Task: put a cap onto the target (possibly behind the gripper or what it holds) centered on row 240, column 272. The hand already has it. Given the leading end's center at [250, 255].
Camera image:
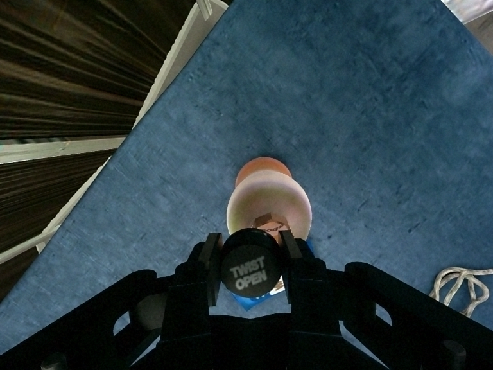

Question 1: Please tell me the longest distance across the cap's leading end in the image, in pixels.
59
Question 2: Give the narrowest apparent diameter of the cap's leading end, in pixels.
54
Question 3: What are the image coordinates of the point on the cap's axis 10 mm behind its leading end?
[251, 264]
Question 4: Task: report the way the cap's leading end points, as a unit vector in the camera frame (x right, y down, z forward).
[0.01, -0.22, 0.97]
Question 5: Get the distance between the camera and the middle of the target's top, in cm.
16.8 cm
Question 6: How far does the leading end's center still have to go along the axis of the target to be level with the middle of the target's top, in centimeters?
1.50 cm
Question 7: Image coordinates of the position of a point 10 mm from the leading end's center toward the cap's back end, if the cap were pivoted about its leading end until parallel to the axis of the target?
[250, 264]
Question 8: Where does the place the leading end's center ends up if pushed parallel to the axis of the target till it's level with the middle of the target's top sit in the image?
[250, 244]
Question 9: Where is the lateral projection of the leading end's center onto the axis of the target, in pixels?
[274, 251]
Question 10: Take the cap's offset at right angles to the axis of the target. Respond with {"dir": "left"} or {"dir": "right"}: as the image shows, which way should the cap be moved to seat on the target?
{"dir": "right"}
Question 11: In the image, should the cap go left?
No
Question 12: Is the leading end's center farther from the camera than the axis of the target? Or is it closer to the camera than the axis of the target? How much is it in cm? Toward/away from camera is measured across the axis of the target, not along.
0.12 cm farther
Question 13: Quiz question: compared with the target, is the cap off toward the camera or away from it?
Away from it
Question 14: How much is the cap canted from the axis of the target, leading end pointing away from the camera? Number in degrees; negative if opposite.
-1
